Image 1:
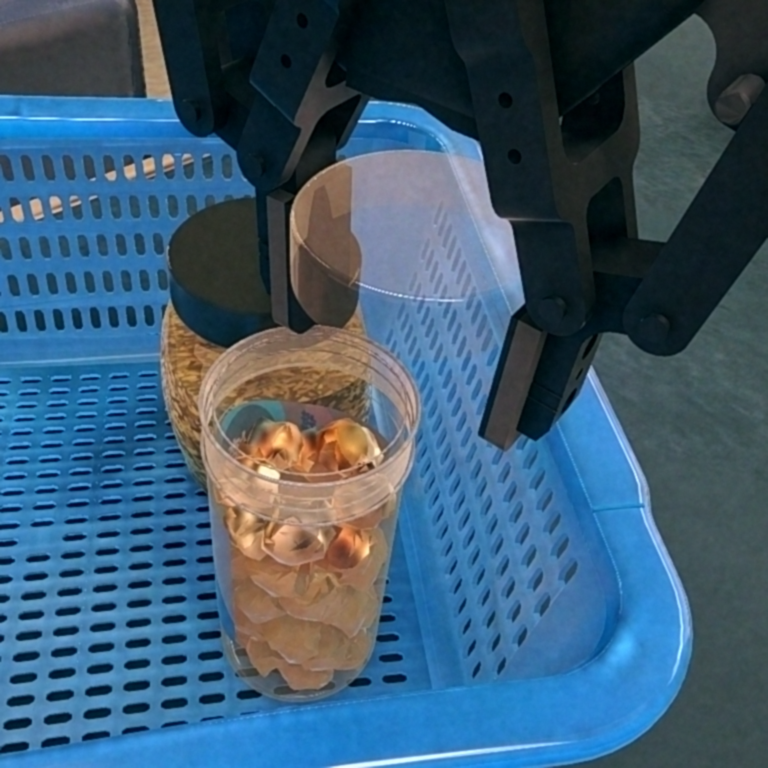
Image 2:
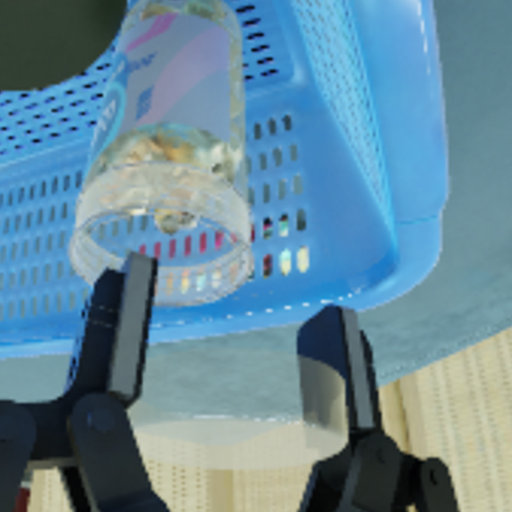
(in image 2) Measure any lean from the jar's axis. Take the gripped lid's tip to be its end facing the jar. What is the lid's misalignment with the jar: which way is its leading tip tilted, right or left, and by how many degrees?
Right, 2 degrees

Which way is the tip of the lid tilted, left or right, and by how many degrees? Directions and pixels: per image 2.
Right, 2 degrees

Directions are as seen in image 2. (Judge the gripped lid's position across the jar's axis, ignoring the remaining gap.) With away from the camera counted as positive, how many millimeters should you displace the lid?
5.7 mm

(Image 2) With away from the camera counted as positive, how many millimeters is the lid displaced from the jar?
-5.7 mm

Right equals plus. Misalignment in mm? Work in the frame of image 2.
20.8 mm

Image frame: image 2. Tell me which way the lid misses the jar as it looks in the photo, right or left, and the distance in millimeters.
Right, 20.8 millimeters
